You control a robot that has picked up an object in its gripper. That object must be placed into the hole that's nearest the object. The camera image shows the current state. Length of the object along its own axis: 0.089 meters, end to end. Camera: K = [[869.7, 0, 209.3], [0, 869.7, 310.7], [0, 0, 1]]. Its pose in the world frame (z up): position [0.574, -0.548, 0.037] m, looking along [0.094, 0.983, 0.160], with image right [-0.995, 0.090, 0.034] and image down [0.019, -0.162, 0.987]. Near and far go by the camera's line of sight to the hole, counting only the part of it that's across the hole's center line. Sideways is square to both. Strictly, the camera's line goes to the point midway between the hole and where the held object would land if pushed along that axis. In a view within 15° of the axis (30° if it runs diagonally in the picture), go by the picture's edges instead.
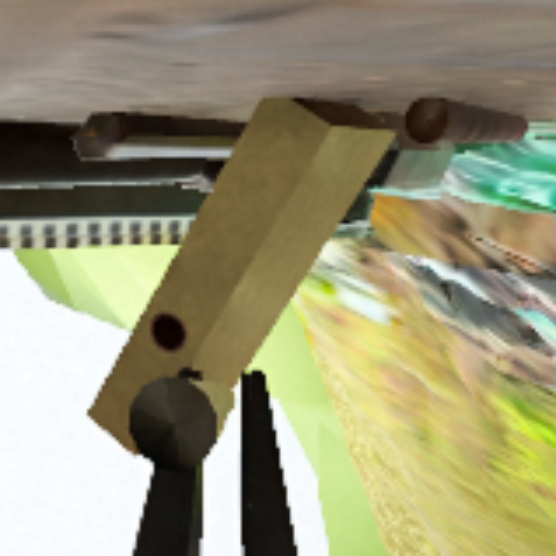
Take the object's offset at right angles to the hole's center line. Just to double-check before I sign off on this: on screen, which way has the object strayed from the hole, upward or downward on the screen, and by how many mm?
Downward, 14.2 mm
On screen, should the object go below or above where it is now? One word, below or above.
above
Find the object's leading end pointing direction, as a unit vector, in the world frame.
[0.05, 0.97, 0.25]
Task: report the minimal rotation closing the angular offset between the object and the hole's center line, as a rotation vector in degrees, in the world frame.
[-14, -5, 24]
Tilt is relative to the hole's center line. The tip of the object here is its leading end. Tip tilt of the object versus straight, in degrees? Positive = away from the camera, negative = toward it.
+28°
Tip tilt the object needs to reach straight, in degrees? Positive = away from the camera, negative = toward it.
-28°
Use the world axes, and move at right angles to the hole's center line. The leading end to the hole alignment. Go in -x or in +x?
+x
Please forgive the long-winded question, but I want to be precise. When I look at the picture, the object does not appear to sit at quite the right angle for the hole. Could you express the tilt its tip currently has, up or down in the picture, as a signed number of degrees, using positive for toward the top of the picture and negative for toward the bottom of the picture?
-3°
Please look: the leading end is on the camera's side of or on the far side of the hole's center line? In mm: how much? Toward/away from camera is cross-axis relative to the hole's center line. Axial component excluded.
10.1 mm to the camera's side
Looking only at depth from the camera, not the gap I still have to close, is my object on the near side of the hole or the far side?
It's on the near side.
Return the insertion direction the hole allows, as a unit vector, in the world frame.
[-0.36, 0.93, 0.00]
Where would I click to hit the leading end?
[218, 400]
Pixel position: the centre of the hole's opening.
[168, 332]
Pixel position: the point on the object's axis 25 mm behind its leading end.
[213, 403]
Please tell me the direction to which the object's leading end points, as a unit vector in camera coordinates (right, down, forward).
[0.04, 0.09, 1.00]
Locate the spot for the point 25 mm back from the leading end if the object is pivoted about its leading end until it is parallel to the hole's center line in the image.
[139, 445]
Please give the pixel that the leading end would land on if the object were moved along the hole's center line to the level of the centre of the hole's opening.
[246, 384]
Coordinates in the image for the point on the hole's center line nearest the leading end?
[136, 344]
